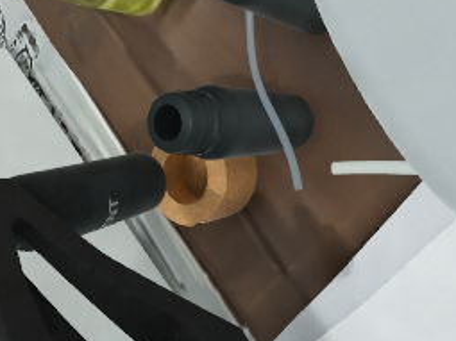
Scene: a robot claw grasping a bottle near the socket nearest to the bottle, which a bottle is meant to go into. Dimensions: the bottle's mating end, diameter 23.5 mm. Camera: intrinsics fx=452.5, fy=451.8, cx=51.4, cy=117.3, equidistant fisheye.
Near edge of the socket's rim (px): (207, 172)
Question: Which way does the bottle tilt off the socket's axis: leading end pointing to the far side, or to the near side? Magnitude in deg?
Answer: Far side, 7°
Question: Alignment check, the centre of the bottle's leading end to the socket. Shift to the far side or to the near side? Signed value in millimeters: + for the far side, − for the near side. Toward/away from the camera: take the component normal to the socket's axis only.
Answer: -1.9
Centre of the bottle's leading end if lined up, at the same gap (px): (147, 180)
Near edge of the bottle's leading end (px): (168, 177)
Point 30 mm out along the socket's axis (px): (135, 182)
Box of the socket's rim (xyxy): [162, 146, 207, 204]
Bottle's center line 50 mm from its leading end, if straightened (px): (36, 193)
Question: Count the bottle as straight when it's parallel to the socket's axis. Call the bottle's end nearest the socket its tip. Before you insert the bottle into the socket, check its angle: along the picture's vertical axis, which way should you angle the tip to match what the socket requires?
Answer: Down
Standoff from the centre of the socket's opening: 23.4 mm
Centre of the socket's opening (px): (184, 175)
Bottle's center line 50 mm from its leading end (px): (50, 206)
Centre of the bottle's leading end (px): (143, 181)
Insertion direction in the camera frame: [0.82, 0.01, 0.57]
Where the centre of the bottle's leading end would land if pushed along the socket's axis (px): (181, 176)
